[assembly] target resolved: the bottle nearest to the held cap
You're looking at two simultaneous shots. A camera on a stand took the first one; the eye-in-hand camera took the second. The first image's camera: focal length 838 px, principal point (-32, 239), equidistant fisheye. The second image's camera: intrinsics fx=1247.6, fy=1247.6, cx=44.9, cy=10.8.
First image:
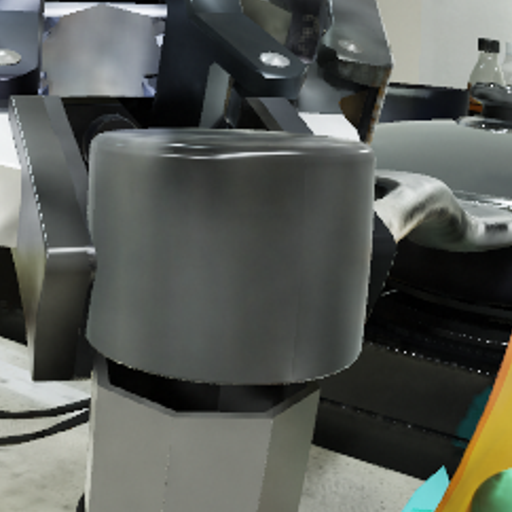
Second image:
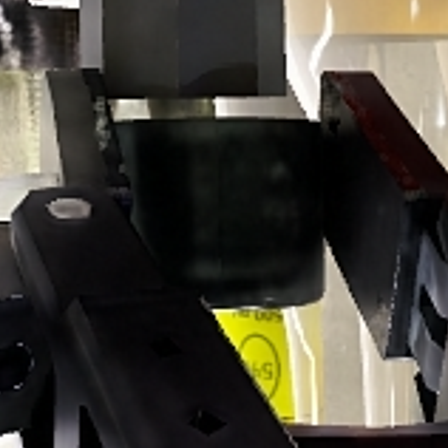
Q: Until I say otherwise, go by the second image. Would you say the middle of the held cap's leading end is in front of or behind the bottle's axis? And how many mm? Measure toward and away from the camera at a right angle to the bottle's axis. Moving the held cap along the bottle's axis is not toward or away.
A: 0 mm

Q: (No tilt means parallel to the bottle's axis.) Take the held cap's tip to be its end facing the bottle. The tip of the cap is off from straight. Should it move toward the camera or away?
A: toward

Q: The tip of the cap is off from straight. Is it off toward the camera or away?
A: away

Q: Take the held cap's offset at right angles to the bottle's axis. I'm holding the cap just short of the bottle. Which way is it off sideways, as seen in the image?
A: Right.

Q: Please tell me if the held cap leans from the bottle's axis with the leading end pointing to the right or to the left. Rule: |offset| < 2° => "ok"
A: ok
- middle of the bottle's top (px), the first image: (203, 368)
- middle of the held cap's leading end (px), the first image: (222, 339)
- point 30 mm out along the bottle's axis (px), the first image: (223, 118)
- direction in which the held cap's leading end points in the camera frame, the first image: [0.01, 0.98, 0.19]
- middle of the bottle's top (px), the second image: (182, 98)
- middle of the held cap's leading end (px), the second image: (200, 122)
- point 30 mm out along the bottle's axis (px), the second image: (186, 315)
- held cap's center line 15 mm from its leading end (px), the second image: (203, 231)
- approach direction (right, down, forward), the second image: [-0.01, -1.00, 0.07]
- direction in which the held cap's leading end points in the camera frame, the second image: [-0.01, -0.99, 0.13]
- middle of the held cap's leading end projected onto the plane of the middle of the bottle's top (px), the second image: (199, 97)
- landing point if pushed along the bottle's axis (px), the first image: (219, 365)
